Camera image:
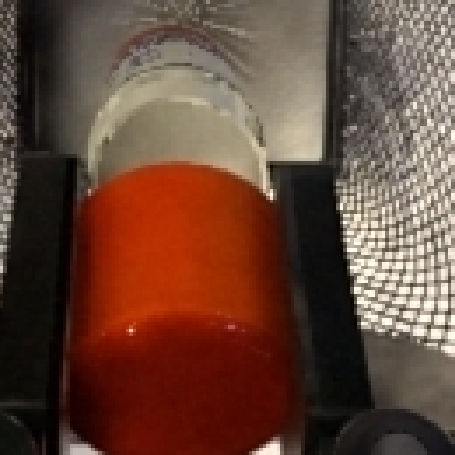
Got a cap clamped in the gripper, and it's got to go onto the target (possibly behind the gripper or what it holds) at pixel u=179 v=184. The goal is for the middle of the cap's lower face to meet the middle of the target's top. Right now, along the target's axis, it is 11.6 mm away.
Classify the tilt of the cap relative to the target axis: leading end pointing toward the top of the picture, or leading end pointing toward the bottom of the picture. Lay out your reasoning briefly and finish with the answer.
Leading end at (177, 245)
20 mm back along its center line: (180, 370)
If it were straight, that would be at (179, 292)
The difference has a component of 86.0 px toward the bottom of the picture
At about 8.85 px/mm, that's 86.0 / 8.85 = 9.7 mm
Its tail end leans asin(9.7 / 20) = 29° that way, so its leading end points toward the top of the picture
Answer: Up

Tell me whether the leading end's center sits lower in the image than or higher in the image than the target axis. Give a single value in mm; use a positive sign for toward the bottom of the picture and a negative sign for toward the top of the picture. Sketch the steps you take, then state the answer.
Leading end at (177, 245), target at (179, 184)
Gap along the axis ≈ 11.6 mm
Pushed straight on, it lands at (176, 222)
Its miss has a component of 38.6 px toward the bottom of the picture
Scale that way ≈ 7.38 px/mm
Offset = 38.6 / 7.38 = 5.2 mm
Answer: 5.2

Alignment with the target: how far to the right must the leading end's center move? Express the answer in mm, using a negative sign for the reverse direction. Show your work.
Leading end at (177, 245), target at (179, 184)
Gap along the axis ≈ 11.6 mm
Pushed straight on, it lands at (176, 222)
Its miss has a component of 3.4 px to the left
Scale that way ≈ 7.56 px/mm
Offset = 3.4 / 7.56 = 0.4 mm
Answer: 0.4

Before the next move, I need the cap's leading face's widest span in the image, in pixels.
220 px

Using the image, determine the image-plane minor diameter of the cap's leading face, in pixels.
159 px

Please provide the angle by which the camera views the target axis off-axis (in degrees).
12°

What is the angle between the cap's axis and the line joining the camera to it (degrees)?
44°

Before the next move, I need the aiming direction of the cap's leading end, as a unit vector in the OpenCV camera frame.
[-0.06, -0.62, 0.78]
